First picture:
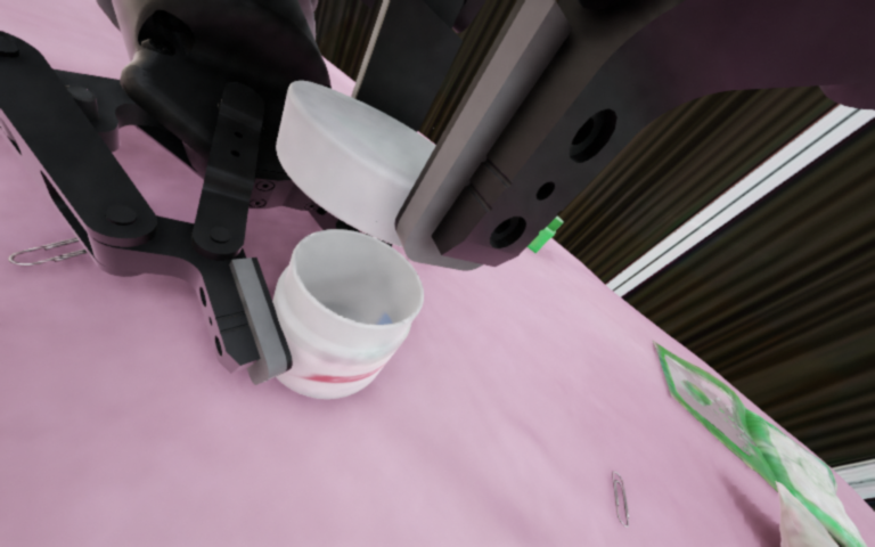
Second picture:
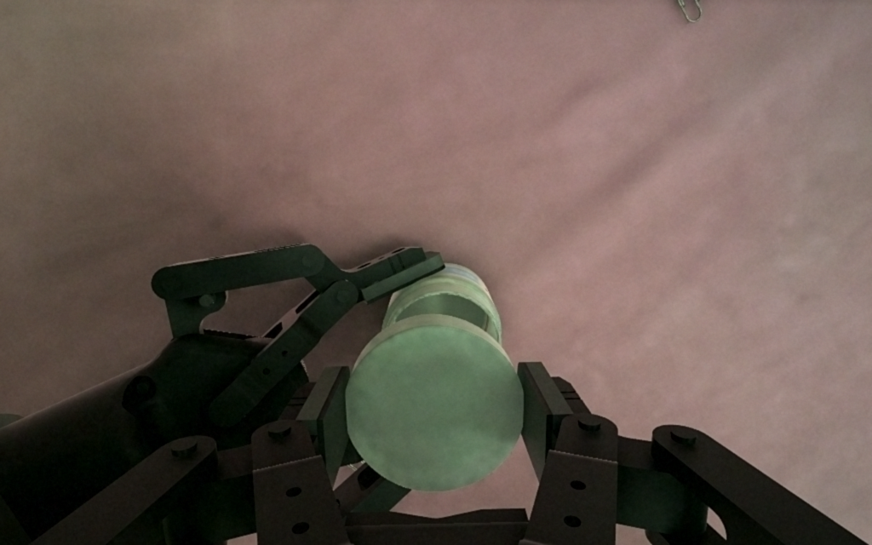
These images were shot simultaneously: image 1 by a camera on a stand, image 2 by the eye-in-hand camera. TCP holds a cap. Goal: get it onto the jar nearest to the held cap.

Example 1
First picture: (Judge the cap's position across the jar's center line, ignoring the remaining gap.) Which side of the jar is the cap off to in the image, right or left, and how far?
Left, 5.2 mm

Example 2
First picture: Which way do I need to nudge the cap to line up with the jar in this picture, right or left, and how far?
Right, 5.2 mm

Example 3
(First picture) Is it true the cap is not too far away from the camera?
No

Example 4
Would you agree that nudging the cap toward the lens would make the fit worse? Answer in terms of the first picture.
No
